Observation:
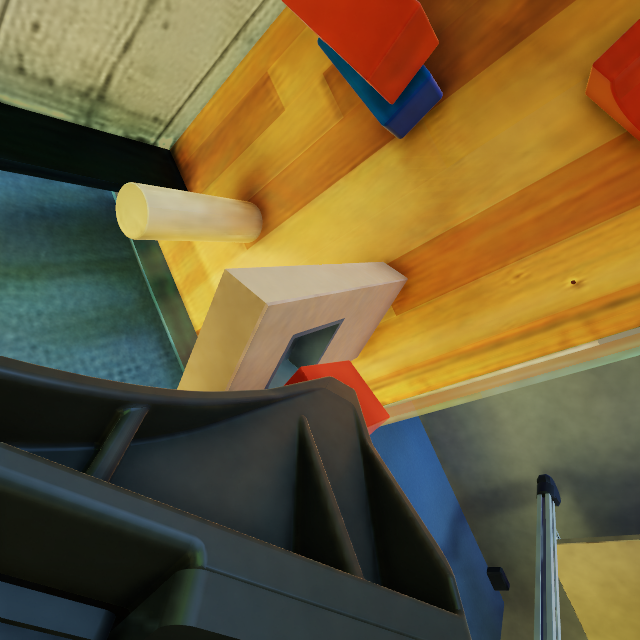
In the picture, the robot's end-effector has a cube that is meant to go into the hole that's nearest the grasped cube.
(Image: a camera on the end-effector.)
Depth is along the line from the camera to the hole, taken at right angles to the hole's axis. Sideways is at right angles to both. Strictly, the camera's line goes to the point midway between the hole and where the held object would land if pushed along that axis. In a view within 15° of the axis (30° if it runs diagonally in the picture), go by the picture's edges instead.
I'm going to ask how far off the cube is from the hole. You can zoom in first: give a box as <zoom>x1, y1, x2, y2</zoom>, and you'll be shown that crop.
<zoom>170, 270, 370, 470</zoom>
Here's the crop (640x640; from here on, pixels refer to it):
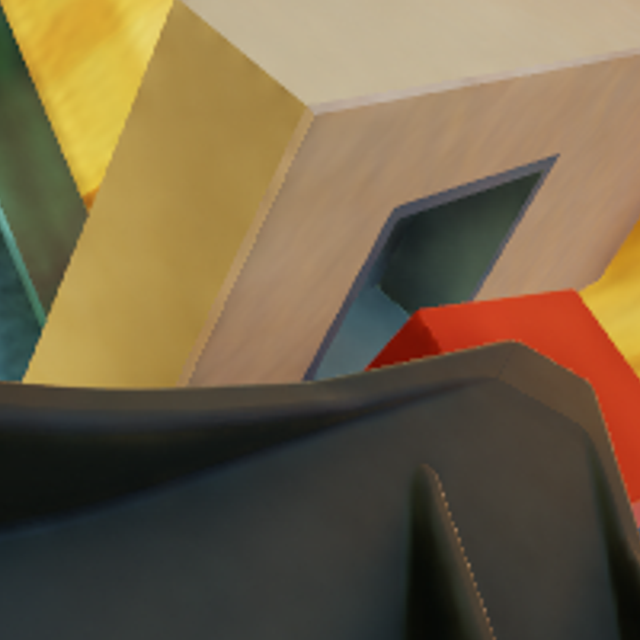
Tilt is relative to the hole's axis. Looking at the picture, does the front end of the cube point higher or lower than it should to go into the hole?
higher
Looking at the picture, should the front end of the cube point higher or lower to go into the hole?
lower
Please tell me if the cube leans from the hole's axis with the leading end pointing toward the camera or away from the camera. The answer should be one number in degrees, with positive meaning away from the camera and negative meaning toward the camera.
4
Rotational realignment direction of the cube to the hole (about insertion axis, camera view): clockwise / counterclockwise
counterclockwise
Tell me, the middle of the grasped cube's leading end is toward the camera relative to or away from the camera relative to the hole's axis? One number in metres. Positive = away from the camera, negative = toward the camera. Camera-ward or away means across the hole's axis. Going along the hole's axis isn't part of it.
-0.0070
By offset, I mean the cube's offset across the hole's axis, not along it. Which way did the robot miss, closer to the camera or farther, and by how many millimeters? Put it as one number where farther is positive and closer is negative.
-7.0 mm
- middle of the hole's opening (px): (423, 290)
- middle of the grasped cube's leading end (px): (433, 368)
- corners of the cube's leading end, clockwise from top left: (415, 307), (574, 285), (447, 416), (280, 459)
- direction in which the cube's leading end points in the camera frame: [-0.54, -0.73, 0.42]
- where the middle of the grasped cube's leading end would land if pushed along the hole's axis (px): (376, 317)
